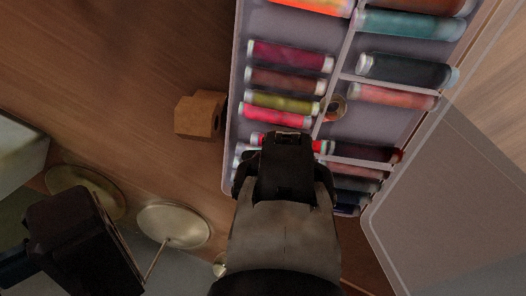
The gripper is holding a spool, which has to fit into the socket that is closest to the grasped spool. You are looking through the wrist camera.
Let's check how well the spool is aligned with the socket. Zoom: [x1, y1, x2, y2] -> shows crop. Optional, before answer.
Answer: [190, 80, 290, 180]
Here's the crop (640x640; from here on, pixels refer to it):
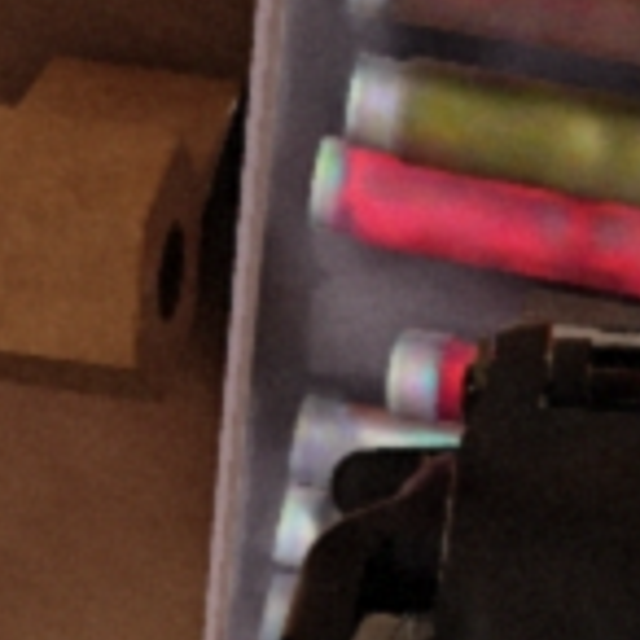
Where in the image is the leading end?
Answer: [400, 374]
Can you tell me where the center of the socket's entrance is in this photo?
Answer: [171, 271]
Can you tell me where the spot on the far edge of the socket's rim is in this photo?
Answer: [182, 274]
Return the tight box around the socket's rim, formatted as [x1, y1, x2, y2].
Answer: [158, 220, 184, 323]
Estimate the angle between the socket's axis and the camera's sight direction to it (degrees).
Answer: 77.2°
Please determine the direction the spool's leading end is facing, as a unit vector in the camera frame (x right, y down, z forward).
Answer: [-0.97, -0.13, 0.20]
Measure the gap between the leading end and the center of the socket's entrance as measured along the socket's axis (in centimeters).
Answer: 3.2 cm
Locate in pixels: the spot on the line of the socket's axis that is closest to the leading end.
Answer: [409, 305]
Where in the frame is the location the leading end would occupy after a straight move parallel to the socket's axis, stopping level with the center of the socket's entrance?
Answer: [163, 341]
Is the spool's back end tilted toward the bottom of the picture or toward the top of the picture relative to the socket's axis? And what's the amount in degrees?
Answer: Up, 1.1°
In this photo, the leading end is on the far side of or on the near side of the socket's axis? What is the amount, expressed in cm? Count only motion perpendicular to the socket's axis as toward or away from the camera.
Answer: Can't tell exactly from this view: probably between 0.6 cm to the near side and 0.5 cm to the far side. A closer look or another angle would help.
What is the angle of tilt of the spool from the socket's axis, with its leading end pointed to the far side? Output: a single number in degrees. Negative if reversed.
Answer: 11.4
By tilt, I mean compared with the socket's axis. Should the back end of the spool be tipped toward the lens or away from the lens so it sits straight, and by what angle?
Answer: Away from the lens, 11.4°
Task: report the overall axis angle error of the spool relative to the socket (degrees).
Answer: 11.4°
